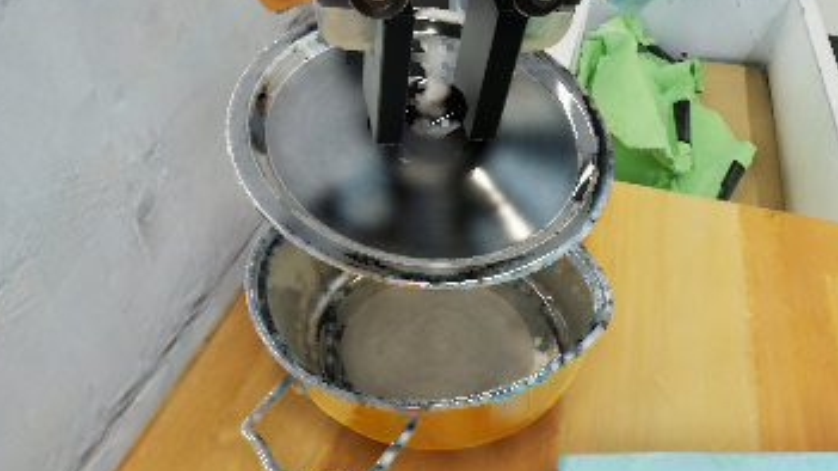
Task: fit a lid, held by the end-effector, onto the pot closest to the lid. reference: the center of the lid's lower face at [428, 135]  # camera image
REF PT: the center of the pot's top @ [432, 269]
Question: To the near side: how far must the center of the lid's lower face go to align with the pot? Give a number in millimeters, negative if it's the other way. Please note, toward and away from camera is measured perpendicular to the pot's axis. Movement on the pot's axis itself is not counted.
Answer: 11.5
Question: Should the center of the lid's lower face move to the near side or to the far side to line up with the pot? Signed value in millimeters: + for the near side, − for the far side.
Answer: 11.5
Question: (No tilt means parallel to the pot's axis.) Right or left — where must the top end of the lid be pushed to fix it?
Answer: It must be pushed to the left.
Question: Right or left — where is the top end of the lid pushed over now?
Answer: It is pushed over to the right.
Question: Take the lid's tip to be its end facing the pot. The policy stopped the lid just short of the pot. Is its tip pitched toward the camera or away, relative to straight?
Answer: Its tip is pitched away from the camera.
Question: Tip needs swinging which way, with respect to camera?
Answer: Toward the camera.
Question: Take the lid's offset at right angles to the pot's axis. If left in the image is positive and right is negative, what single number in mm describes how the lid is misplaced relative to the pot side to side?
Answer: +2.0 mm
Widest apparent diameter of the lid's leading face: 331 px
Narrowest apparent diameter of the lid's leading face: 235 px
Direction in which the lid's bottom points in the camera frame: [-0.18, 0.54, 0.82]
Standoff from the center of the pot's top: 36.8 mm
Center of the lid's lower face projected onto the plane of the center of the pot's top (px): [426, 243]
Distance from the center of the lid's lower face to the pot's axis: 11.7 mm
